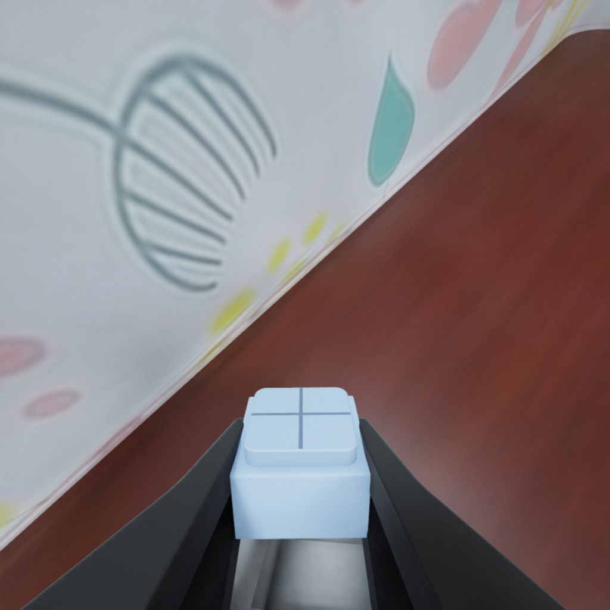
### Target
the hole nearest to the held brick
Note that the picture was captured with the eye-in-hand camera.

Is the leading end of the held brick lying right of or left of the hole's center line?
Left

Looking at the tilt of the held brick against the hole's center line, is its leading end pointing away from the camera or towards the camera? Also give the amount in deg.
Away, 1 degree

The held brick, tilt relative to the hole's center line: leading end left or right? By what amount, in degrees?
Left, 4 degrees

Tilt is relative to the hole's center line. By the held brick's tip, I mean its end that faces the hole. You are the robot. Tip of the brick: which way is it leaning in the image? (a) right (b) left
b

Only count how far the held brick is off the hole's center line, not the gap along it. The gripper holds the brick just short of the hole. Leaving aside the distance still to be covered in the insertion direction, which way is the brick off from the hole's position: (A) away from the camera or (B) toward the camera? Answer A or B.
B

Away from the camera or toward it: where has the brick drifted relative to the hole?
Toward it

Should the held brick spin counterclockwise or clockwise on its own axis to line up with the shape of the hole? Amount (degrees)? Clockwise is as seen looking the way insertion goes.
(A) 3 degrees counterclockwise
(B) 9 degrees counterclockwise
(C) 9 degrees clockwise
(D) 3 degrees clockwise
C

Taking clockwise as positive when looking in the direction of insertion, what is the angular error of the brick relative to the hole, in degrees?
-9°

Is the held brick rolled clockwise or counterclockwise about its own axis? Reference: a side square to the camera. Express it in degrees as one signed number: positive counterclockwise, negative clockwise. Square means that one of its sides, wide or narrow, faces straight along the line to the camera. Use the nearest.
-1
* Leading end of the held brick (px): [301, 486]
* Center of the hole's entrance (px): [316, 556]
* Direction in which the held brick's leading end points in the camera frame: [0.01, 0.95, 0.32]
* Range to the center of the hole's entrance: 13.7 cm
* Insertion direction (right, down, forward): [0.08, 0.95, 0.31]
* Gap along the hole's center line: 29.7 mm
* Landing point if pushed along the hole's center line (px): [309, 562]
